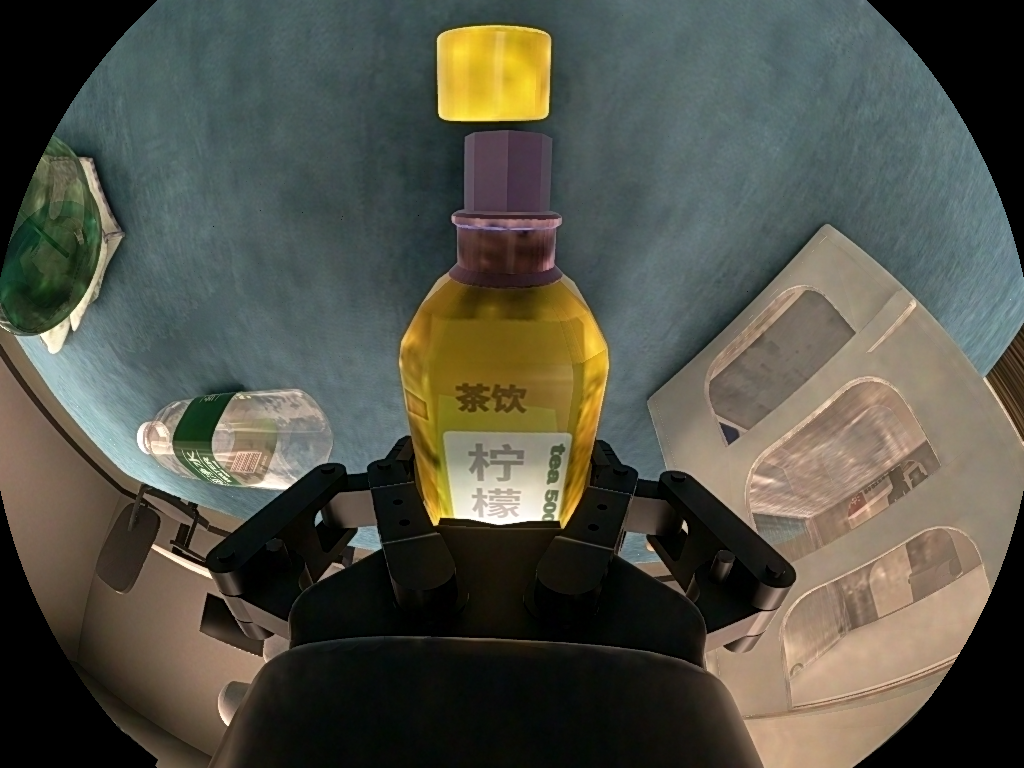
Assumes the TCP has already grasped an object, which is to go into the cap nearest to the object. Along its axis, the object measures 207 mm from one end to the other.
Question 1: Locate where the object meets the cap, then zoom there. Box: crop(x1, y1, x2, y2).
crop(340, 30, 720, 410)
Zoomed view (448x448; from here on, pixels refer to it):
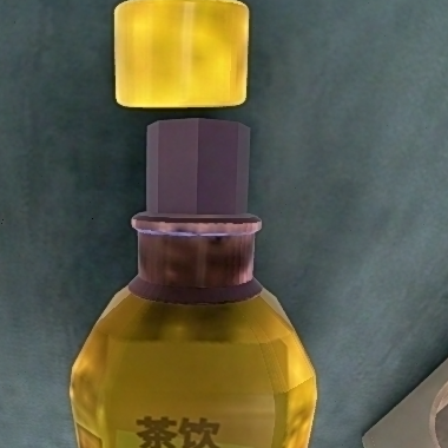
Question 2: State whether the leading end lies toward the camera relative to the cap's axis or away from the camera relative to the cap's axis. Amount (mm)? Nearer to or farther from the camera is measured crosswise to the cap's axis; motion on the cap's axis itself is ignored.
Can't tell exactly from this view: somewhere between 4.0 mm toward and 10.0 mm away. I'd look again from closer, or from another side.
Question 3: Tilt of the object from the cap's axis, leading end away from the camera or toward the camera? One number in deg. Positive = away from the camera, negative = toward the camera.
15
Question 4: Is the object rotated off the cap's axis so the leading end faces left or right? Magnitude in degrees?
right, 1 deg
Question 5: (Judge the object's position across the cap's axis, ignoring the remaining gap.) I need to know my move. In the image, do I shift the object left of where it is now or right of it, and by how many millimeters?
Left of it, 4.2 mm
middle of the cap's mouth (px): [180, 102]
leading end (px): [198, 124]
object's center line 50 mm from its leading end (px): [194, 317]
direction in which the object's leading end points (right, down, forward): [0.02, -0.85, -0.53]
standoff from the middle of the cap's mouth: 5.8 mm
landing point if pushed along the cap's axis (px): [199, 102]
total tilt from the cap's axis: 15 deg
